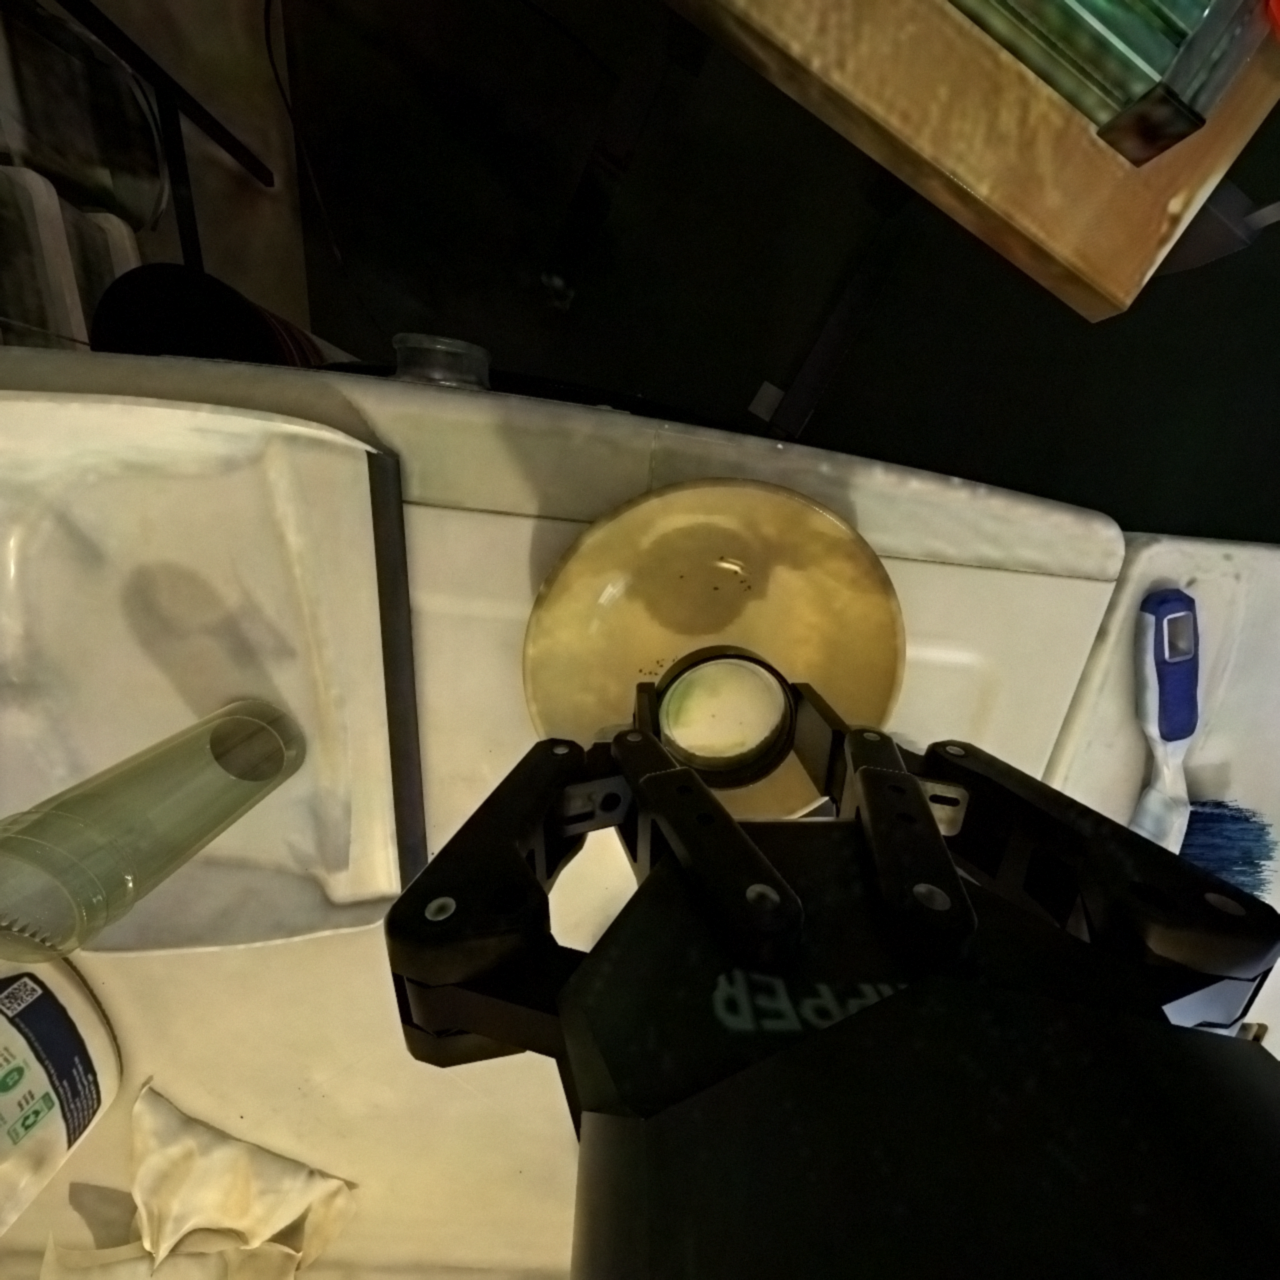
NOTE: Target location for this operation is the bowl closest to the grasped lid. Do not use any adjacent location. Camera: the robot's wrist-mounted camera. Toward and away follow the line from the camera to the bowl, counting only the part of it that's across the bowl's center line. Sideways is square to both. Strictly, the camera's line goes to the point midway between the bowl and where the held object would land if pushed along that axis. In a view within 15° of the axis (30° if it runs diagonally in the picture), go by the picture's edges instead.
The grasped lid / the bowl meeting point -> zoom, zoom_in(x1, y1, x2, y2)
zoom_in(430, 330, 1180, 1080)
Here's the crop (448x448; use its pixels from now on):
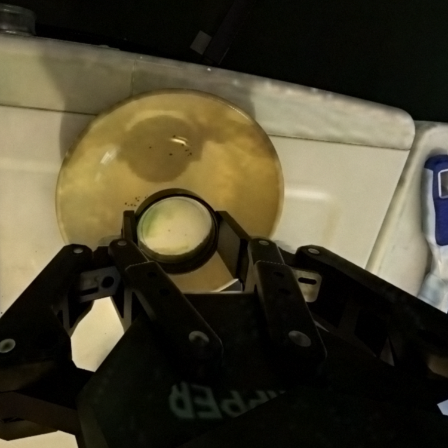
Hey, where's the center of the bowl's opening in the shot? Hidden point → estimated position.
(169, 207)
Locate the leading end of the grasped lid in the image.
(172, 227)
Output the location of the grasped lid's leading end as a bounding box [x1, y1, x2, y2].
[131, 187, 213, 263]
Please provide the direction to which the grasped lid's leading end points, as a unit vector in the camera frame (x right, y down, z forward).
[-0.03, -0.27, 0.96]
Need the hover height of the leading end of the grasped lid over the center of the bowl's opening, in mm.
10 mm
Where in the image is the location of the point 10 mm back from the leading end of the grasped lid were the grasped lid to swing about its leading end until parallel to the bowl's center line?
(175, 234)
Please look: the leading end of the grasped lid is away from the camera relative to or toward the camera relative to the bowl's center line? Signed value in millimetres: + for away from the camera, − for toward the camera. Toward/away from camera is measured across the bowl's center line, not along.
+8
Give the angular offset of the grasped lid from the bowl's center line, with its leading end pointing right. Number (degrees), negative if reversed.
-1
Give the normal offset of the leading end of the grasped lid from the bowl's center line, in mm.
9 mm
